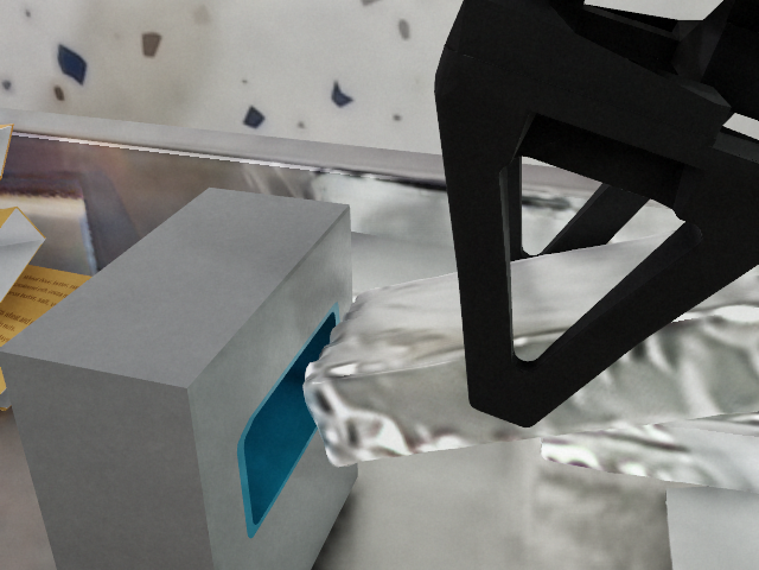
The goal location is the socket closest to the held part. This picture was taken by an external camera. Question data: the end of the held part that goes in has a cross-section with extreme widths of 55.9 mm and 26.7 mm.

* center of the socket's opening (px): (297, 409)
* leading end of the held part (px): (339, 372)
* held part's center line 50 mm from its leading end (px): (526, 342)
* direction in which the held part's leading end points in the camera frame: [-0.93, 0.18, 0.31]
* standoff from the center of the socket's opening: 7.3 mm
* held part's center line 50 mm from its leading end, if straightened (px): (528, 406)
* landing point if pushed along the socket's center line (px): (314, 367)
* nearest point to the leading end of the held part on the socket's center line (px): (324, 415)

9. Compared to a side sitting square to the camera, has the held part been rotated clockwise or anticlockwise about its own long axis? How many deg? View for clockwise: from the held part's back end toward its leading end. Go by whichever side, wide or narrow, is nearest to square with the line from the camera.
anticlockwise, 24°

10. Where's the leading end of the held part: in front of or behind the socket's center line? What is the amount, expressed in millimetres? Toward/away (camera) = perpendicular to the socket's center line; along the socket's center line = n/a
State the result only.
behind, 6.2 mm

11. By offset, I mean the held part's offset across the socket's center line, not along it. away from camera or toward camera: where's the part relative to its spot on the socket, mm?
away from camera, 6.2 mm

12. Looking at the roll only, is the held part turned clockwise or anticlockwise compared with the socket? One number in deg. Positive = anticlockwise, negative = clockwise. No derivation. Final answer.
-6

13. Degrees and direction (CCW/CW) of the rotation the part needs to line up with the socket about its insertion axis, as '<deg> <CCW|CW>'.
6 CCW

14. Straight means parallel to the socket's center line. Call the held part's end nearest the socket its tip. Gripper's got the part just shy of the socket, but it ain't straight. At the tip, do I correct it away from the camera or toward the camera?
Toward

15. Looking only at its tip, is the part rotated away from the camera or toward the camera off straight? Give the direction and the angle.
Away from the camera, 6°

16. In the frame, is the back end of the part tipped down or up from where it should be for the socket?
up

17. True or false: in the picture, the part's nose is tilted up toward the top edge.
False
